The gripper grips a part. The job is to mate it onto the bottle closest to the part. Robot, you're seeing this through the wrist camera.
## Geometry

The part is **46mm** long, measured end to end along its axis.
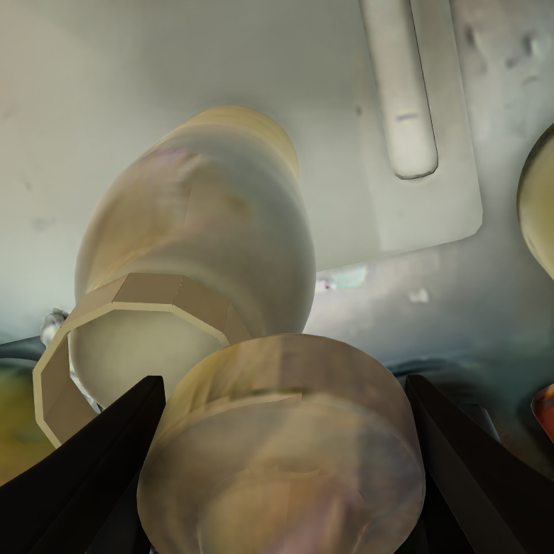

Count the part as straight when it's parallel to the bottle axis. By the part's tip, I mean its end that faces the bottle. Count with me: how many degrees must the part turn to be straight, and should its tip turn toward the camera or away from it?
5 degrees, away from the camera.
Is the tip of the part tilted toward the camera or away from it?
toward
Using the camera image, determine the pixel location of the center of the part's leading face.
(287, 431)
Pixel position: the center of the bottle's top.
(142, 400)
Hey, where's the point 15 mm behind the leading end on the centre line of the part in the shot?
(287, 499)
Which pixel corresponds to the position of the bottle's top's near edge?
(155, 302)
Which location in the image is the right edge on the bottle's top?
(250, 414)
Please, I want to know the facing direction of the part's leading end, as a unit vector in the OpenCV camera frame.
[-0.05, -0.36, 0.93]
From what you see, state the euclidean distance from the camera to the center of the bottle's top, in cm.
11.8 cm
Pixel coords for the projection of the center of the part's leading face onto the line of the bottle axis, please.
(136, 415)
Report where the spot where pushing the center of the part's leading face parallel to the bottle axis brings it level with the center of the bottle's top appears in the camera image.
(287, 415)
